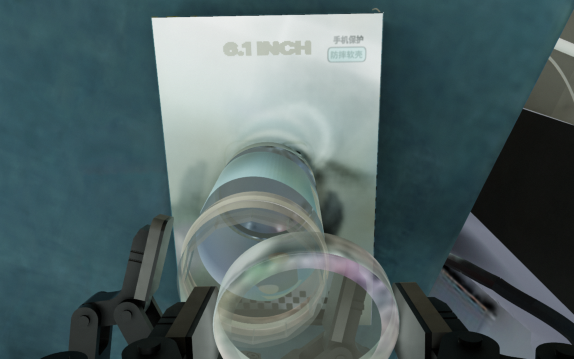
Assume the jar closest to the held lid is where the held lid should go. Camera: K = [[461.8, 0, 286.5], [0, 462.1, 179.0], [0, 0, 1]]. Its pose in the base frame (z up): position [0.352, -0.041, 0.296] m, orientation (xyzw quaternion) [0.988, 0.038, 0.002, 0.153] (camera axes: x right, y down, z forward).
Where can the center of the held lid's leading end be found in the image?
(305, 308)
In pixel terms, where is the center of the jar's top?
(251, 282)
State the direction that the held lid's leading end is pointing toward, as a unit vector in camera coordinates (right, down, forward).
[0.00, -0.39, 0.92]
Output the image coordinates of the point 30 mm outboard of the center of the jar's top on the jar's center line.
(242, 336)
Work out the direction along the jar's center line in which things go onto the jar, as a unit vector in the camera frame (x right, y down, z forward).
[0.01, -0.30, 0.95]
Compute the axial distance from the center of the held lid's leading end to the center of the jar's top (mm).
13 mm
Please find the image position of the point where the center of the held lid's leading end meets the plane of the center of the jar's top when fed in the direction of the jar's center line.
(304, 285)
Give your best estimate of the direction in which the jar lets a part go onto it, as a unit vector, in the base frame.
[0.00, 0.00, -1.00]
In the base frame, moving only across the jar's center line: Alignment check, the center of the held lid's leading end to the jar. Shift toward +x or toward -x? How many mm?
-x, 18 mm
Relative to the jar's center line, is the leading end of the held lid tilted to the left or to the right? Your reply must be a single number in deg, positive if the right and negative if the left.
-1
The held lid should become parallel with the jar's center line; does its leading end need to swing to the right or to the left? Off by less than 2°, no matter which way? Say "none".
none
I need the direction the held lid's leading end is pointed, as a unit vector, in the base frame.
[-0.02, 0.10, -1.00]
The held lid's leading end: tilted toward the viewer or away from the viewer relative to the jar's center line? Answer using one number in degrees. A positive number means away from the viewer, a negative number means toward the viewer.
-5
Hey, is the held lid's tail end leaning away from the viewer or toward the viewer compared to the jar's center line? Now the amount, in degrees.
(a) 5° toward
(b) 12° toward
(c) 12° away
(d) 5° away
d
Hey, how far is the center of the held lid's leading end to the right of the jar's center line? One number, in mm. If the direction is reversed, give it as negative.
+18
